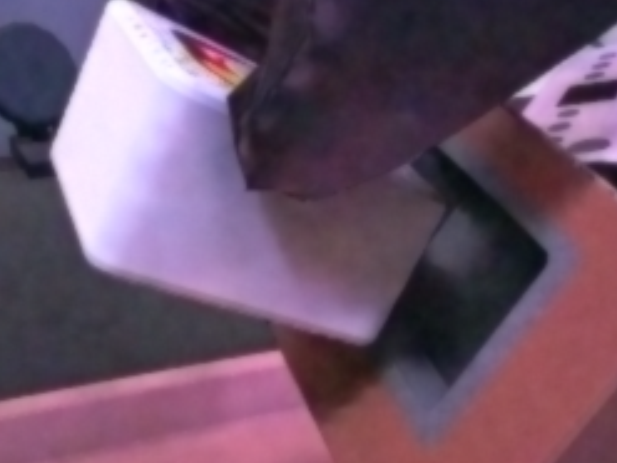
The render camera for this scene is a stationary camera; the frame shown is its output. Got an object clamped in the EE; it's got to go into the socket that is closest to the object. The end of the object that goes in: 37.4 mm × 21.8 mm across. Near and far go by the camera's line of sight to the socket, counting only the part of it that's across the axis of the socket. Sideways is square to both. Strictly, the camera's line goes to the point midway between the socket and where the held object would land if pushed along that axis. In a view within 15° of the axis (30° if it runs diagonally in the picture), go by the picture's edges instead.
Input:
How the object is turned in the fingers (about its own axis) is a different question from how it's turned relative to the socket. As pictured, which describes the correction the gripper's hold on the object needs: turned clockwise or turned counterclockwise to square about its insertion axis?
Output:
It needs to be turned counterclockwise.
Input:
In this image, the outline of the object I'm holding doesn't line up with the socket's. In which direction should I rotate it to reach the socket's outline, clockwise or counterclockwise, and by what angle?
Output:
Clockwise, 2°.
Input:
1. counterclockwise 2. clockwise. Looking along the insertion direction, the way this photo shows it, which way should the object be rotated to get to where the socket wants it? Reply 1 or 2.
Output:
2
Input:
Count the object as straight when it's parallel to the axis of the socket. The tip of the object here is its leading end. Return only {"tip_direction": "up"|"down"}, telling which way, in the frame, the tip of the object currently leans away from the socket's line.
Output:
{"tip_direction": "up"}
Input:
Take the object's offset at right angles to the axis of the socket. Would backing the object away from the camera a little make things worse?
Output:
Yes
